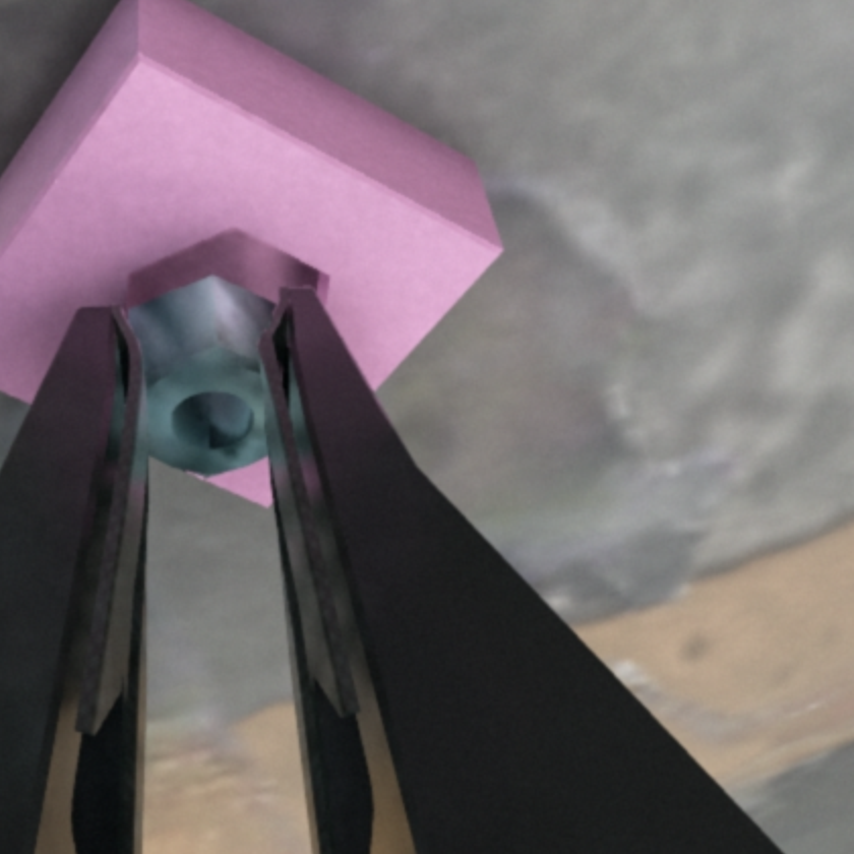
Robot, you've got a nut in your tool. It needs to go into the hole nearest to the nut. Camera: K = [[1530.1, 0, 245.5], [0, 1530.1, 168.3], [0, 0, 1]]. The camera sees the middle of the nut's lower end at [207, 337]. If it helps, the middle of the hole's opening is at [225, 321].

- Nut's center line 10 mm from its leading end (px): [211, 412]
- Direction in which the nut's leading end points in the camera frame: [-0.06, -0.62, 0.78]
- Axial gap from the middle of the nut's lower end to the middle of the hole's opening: 2.6 mm
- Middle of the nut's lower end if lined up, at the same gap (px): [226, 337]
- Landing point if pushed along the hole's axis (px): [206, 321]

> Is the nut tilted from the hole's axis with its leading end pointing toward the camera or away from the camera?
Toward
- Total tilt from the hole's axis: 5°
